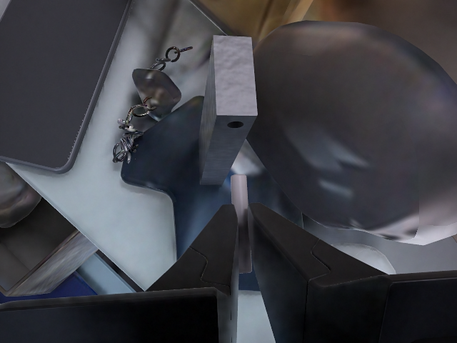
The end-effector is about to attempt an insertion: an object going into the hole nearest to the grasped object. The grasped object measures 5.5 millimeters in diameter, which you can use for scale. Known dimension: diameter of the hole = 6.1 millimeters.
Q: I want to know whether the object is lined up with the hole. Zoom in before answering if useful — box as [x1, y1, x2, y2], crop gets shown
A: [150, 60, 350, 260]
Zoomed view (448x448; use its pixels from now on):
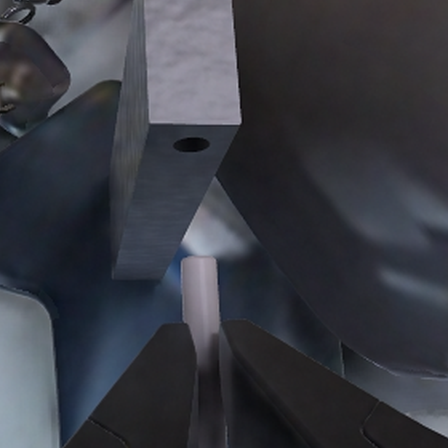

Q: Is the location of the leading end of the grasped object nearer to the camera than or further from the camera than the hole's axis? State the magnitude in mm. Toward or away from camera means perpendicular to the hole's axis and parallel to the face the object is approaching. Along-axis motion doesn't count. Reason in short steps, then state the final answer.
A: Leading end at (198, 258), hole at (191, 145)
Gap along the axis ≈ 19.9 mm
Pushed straight in, it lands at (191, 140)
Its miss has a component of 4.1 px nearer to the camera
Scale that way ≈ 2.48 px/mm
Offset = 4.1 / 2.48 = 1.7 mm
Answer: 1.7 mm nearer

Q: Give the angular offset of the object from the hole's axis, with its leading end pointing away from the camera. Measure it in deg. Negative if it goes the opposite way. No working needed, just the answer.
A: -4
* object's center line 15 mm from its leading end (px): (203, 354)
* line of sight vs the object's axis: 79°
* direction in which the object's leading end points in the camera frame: [-0.05, -0.98, 0.20]
